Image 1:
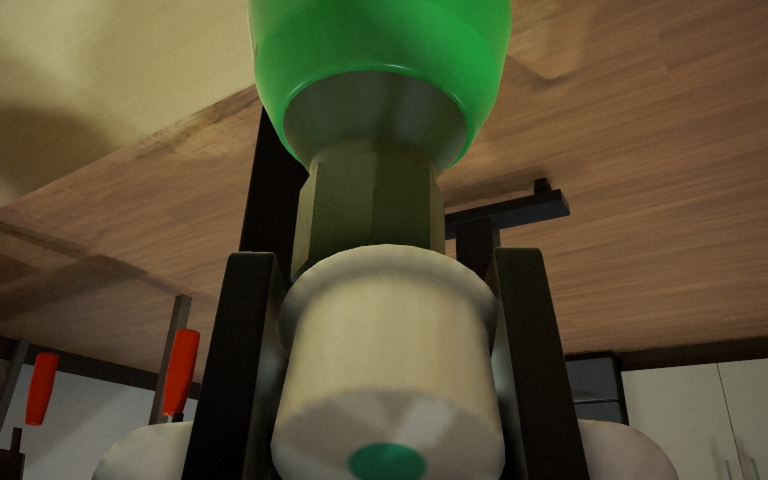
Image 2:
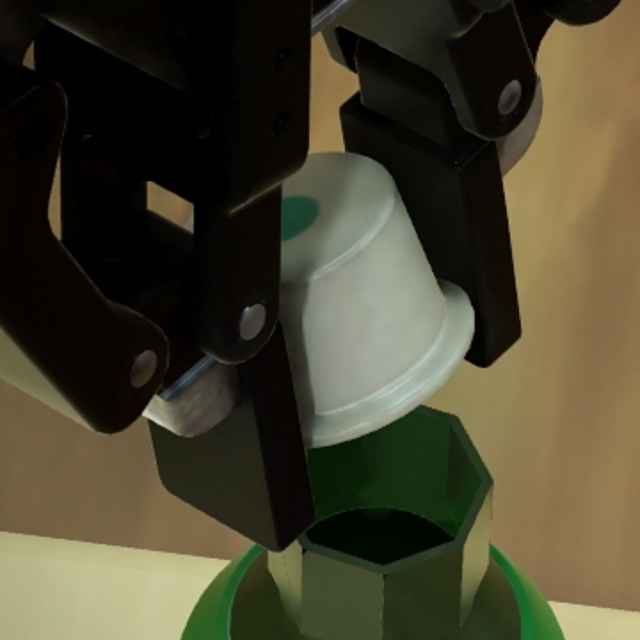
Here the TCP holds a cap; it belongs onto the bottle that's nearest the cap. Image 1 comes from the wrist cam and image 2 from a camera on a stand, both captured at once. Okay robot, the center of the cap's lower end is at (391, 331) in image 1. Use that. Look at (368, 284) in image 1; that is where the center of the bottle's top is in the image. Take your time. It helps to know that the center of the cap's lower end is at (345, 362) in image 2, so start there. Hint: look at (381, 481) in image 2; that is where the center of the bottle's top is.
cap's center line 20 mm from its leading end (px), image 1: (386, 442)
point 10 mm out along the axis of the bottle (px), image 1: (365, 335)
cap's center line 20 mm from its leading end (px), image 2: (290, 242)
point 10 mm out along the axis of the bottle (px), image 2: (382, 437)
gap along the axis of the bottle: 12.2 mm
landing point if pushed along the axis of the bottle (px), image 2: (344, 417)
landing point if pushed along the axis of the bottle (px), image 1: (393, 262)
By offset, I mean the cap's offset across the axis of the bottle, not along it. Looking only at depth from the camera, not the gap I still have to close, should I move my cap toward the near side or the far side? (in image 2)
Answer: Toward the near side.
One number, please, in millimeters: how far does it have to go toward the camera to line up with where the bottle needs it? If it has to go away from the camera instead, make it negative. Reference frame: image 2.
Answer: +10.1 mm
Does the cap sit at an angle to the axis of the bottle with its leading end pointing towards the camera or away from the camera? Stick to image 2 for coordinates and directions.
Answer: towards
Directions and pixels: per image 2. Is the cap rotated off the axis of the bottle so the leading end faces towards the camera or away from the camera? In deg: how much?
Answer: towards, 18°
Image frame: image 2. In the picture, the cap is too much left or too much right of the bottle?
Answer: Too much left
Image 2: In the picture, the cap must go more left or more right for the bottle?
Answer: More right
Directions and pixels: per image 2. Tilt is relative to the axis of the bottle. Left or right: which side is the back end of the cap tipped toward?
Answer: Left
